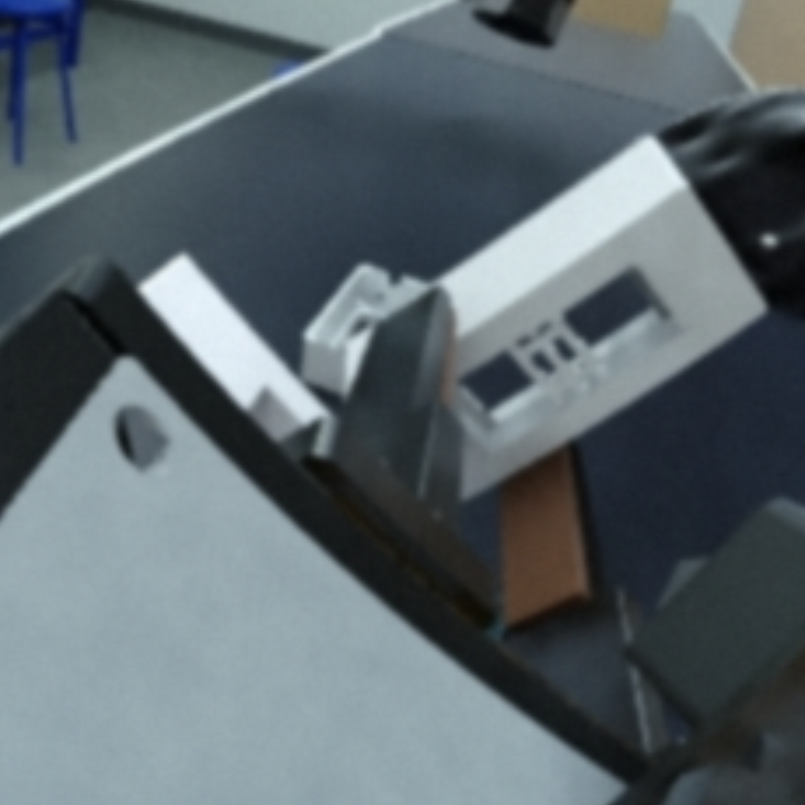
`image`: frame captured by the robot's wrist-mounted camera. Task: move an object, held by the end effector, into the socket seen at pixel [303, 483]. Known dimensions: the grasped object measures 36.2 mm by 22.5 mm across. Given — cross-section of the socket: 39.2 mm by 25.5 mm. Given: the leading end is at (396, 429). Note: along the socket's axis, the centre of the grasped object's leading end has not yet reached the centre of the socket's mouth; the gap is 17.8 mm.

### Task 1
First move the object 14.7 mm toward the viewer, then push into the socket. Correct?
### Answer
Not yet. Tilt the object's rear end 15° toward the viewer, pivoting on its leading end. Turn it 13° clockwise, as seen from its rear end. Then make that move, and guide it straight in.
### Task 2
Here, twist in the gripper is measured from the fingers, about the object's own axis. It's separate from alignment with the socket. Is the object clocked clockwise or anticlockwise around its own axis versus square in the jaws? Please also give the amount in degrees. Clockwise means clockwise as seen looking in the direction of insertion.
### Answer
6° anticlockwise
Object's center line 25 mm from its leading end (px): (492, 370)
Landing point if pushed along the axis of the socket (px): (344, 460)
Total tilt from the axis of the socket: 15°
